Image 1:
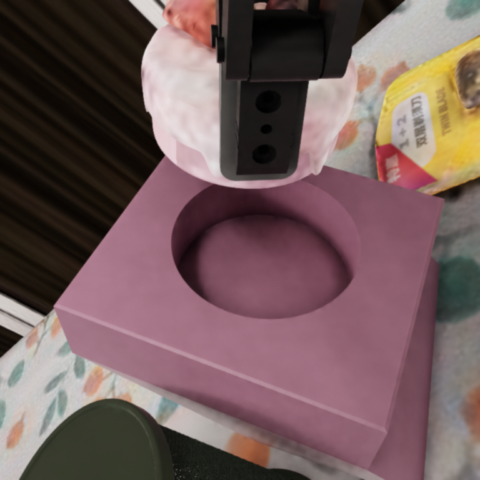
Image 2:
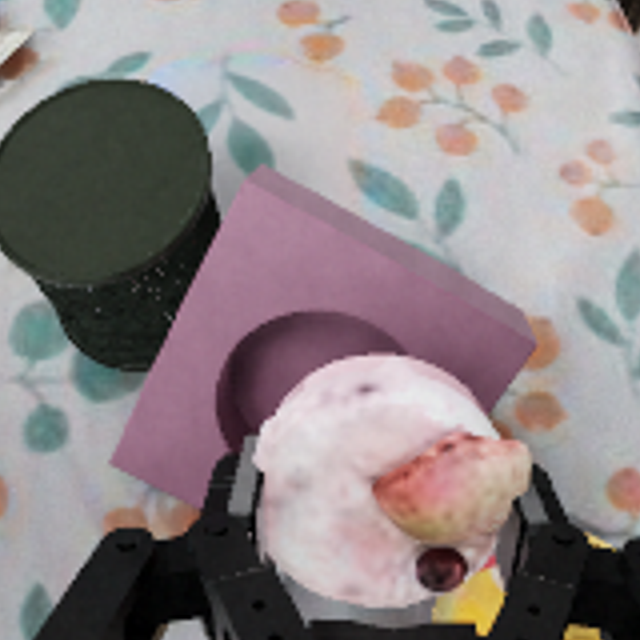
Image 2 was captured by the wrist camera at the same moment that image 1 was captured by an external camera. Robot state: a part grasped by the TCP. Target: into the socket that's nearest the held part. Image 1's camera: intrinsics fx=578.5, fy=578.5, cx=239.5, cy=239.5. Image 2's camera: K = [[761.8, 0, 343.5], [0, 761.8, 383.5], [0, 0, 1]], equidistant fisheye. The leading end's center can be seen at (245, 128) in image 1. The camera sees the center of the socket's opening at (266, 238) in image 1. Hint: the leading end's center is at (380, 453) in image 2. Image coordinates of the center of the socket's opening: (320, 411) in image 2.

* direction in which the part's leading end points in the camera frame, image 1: [-0.06, 0.66, 0.75]
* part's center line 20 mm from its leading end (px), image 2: (379, 496)
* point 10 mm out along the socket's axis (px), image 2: (317, 426)
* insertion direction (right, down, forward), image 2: [0.06, -0.43, 0.90]
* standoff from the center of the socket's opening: 35.3 mm
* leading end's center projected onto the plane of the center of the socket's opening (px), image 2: (382, 396)
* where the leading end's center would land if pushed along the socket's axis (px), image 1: (242, 201)
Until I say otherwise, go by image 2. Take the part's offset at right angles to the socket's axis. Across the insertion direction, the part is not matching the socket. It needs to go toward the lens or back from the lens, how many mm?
Back from the lens, 8.0 mm.
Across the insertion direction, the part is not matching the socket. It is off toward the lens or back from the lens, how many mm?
Toward the lens, 8.0 mm.
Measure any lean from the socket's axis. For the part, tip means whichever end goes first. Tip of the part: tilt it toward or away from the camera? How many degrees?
Away, 2°
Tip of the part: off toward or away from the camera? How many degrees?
Toward, 2°
